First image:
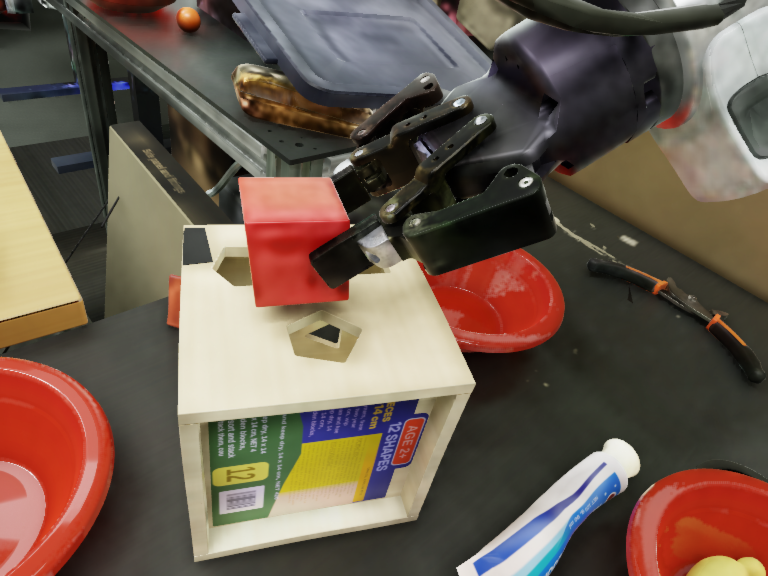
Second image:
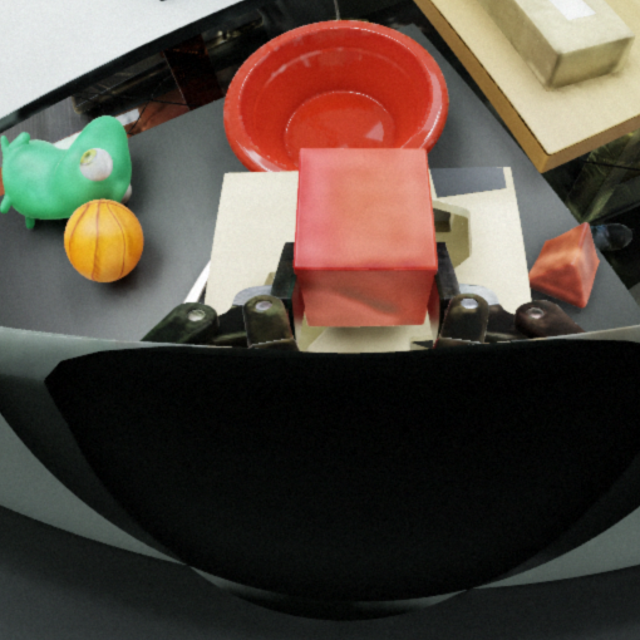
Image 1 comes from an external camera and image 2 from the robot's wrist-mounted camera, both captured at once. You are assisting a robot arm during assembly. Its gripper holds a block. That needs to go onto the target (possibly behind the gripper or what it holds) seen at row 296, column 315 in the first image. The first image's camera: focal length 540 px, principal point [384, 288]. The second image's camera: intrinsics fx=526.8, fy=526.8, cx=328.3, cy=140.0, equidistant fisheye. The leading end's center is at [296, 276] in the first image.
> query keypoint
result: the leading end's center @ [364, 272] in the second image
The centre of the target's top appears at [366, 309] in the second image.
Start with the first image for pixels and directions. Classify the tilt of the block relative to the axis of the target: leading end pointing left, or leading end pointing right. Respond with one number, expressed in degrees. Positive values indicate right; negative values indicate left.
1
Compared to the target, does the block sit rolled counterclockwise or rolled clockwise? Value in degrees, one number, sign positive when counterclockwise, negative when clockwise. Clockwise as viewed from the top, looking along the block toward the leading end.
1
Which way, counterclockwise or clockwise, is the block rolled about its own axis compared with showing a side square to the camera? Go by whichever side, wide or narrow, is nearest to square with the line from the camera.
Counterclockwise
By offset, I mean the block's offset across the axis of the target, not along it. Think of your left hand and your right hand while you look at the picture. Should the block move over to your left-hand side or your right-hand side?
It should move over to the right-hand side.
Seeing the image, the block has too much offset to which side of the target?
The left
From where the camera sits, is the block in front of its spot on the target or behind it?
in front
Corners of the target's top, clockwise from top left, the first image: [181, 224], [399, 223], [479, 383], [176, 415]
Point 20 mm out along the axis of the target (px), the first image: [318, 267]
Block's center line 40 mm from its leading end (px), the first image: [300, 212]
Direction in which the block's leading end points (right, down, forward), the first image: [-0.14, 0.76, 0.63]
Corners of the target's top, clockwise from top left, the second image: [223, 172], [511, 164], [547, 466], [184, 464]
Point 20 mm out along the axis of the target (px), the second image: [364, 293]
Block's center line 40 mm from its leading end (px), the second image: [360, 225]
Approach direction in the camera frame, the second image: [0.10, 0.59, 0.80]
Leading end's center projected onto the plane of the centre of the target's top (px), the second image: [366, 284]
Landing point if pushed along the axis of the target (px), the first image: [295, 297]
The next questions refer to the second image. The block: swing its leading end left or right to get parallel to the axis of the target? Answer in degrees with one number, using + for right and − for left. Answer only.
0
